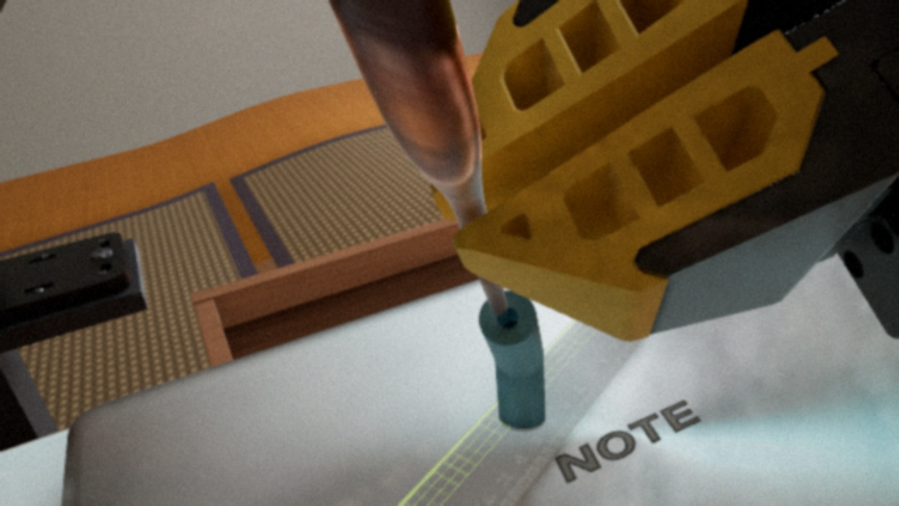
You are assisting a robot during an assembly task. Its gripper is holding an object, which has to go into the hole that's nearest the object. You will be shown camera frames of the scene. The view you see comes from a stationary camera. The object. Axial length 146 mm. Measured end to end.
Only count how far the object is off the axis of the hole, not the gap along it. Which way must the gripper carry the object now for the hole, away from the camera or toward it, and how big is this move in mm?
Toward the camera, 2.7 mm.
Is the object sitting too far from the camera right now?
Yes
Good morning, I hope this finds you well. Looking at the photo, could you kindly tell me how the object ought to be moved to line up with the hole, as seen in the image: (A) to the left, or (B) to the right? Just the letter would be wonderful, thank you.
B
